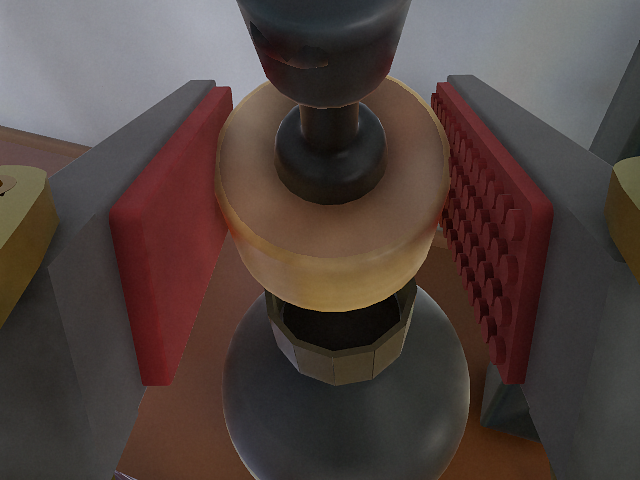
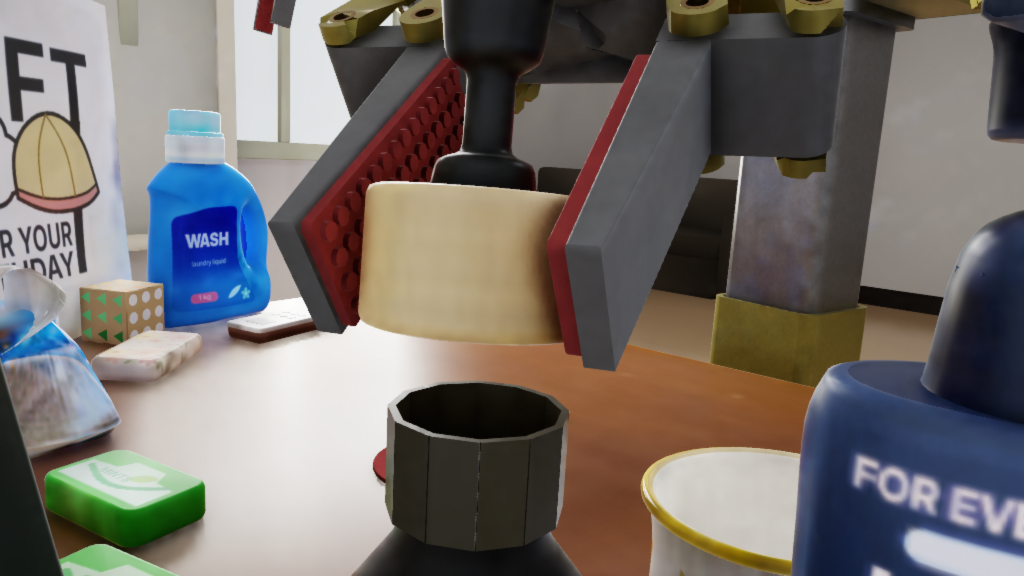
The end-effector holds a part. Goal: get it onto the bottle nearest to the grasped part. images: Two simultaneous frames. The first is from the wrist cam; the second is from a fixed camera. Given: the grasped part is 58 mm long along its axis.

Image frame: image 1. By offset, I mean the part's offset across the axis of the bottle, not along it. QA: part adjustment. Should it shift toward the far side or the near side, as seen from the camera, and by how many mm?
Near side, 5.9 mm

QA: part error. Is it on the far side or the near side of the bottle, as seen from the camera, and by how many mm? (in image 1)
Far side, 5.9 mm

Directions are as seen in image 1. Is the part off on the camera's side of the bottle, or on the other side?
the other side

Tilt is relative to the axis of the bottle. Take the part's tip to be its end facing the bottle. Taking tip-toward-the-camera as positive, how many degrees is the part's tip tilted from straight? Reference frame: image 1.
-6 degrees

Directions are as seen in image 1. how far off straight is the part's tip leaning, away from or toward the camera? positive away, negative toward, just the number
+6°

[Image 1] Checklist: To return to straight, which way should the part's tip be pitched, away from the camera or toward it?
The tip should be pitched 6° toward the camera.
